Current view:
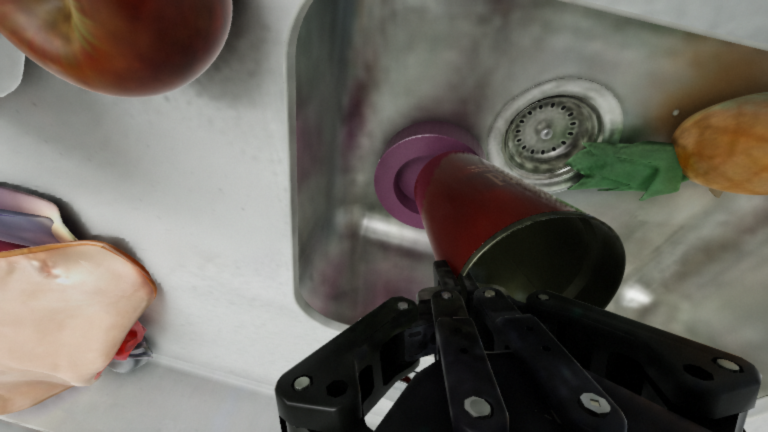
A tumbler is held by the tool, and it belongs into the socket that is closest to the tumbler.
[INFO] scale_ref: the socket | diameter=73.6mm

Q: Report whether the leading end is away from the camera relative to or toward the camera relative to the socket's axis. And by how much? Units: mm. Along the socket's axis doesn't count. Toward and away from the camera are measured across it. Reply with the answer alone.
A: 16.9 mm toward

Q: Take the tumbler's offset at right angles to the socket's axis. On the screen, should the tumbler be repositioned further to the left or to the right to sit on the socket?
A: It should be repositioned further to the left.

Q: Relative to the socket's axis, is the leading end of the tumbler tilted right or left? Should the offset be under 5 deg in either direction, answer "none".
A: left

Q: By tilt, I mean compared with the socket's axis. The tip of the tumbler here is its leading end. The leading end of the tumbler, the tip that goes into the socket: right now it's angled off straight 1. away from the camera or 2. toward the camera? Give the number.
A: 1
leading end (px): [451, 187]
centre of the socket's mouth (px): [429, 188]
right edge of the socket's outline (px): [467, 190]
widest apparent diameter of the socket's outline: 74 px
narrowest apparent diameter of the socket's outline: 61 px
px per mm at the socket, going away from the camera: 0.8
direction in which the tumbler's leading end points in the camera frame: [-0.12, -0.45, 0.88]
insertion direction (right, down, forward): [0.19, -0.63, 0.75]
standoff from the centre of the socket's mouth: 21.0 mm
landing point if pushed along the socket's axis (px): [451, 174]
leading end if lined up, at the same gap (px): [427, 200]
